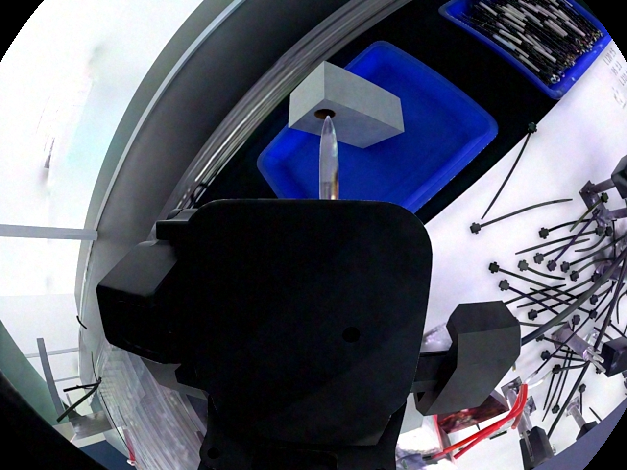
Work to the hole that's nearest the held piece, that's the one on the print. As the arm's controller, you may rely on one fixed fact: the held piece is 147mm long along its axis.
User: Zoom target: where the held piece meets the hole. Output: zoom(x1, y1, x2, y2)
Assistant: zoom(270, 80, 370, 180)
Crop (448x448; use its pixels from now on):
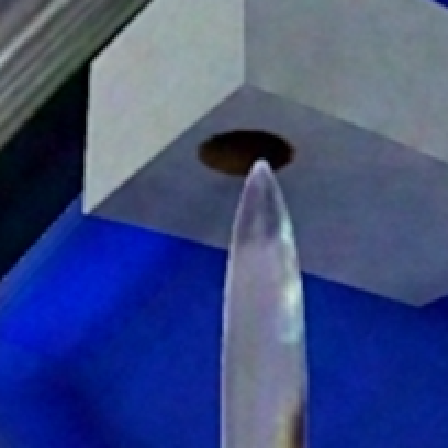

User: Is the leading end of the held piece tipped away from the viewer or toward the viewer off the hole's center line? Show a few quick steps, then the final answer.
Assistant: If it were straight, the held piece would be seen about 60° from end-on
It's seen about 55° from end-on
Its back end leans 60 - 55 = 5° toward the viewer, so its leading end points away from the viewer
Final answer: away

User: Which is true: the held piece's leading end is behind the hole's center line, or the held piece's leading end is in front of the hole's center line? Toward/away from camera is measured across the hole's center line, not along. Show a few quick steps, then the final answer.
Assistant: Leading end at (261, 163), hole at (246, 153)
Gap along the axis ≈ 3.3 mm
Pushed straight in, it lands at (261, 148)
Its miss has a component of 4.8 px toward the viewer
Scale that way ≈ 2.64 px/mm
Offset = 4.8 / 2.64 = 1.8 mm
Final answer: in front

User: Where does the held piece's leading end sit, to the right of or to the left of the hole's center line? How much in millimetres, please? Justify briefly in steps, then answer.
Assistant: Leading end at (261, 163), hole at (246, 153)
Gap along the axis ≈ 3.3 mm
Pushed straight in, it lands at (261, 148)
Its miss has a component of 14.8 px to the right
Scale that way ≈ 5.46 px/mm
Offset = 14.8 / 5.46 = 2.7 mm
Final answer: 2.7 mm right

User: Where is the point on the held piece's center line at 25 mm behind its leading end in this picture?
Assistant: (263, 279)

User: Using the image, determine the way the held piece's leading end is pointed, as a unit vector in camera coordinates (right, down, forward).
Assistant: [0.01, -0.99, 0.12]

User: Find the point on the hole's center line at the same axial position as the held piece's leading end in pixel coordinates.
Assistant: (246, 168)

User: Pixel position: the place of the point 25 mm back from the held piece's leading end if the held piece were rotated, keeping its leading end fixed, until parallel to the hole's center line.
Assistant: (262, 284)

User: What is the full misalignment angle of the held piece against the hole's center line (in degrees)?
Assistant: 5
